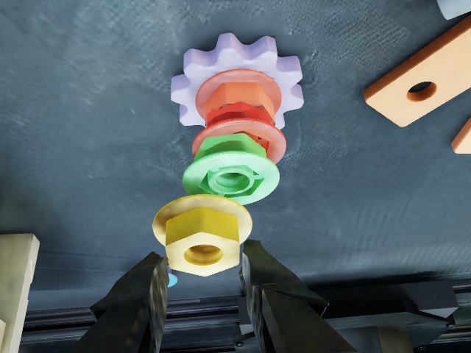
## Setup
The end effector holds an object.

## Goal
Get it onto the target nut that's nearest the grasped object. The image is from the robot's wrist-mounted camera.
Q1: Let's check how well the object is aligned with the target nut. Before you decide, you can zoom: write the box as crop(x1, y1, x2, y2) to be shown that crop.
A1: crop(60, 70, 340, 350)
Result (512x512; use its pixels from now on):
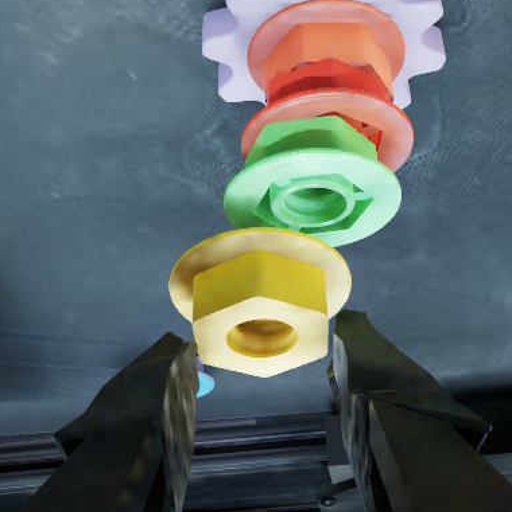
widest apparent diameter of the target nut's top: 179 px
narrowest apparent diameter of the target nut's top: 96 px
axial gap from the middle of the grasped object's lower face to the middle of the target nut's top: 13 mm
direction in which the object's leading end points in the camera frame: [-0.07, -0.74, 0.67]
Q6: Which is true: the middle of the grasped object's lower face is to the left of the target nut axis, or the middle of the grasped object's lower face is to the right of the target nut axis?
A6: left
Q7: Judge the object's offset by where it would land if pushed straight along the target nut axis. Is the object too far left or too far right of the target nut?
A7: left
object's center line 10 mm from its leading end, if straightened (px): (261, 331)
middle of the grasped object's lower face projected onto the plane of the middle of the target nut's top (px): (259, 226)
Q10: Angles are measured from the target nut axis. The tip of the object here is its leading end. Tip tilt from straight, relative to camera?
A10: 9° away from the camera.
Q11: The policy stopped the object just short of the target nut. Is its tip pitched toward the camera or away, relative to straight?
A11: Its tip is pitched away from the camera.
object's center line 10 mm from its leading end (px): (261, 327)
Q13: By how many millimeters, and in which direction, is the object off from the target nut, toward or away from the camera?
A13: 6 mm away from the camera
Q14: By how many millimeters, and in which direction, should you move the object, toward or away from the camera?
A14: 6 mm toward the camera
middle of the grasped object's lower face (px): (260, 282)
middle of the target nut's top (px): (313, 207)
